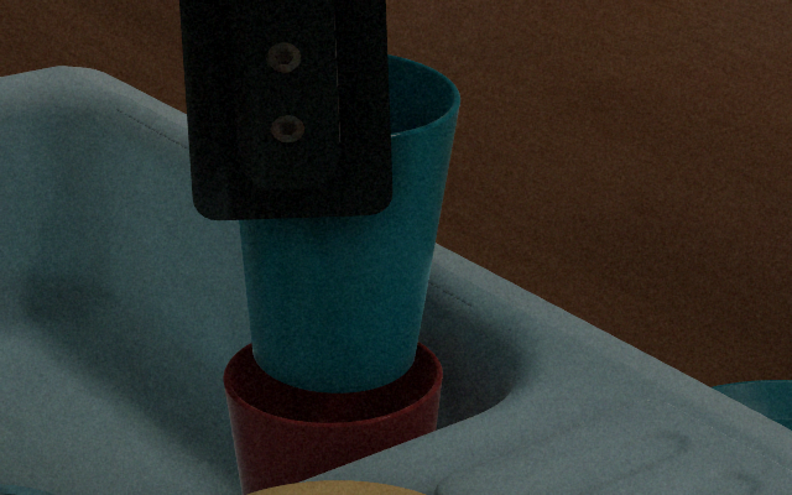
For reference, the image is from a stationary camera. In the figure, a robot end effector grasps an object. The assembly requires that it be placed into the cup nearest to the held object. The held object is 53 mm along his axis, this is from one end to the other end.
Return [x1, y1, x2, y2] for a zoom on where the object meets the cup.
[160, 130, 520, 490]
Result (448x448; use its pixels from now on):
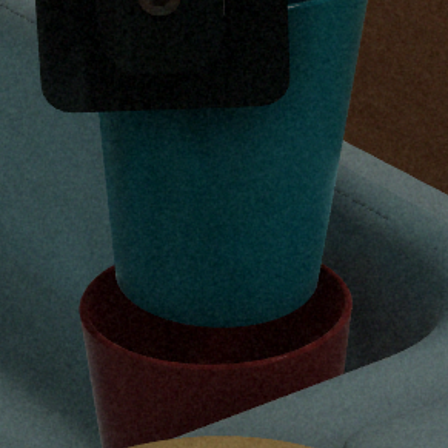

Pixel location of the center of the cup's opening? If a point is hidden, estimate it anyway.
(215, 300)

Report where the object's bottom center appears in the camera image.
(216, 275)

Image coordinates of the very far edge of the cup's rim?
(214, 243)

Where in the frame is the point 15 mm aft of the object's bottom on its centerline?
(220, 188)

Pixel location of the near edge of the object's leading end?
(217, 328)

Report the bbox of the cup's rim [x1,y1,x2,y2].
[88, 243, 343, 363]

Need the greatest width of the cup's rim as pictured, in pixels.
256

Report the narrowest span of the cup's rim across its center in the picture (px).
119

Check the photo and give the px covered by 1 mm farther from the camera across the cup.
3.1

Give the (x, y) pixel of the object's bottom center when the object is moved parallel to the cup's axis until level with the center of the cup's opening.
(217, 294)

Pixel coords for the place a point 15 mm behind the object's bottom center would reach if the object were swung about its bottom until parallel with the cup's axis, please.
(215, 186)

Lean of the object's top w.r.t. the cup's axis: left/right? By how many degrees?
3° right

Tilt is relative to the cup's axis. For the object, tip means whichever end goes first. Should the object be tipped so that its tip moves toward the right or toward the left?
Its tip should move toward the right.

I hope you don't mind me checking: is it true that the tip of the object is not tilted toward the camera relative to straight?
Yes

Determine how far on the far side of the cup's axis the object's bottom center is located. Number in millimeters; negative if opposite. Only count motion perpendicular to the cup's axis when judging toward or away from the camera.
2

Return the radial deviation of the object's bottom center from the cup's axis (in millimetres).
2
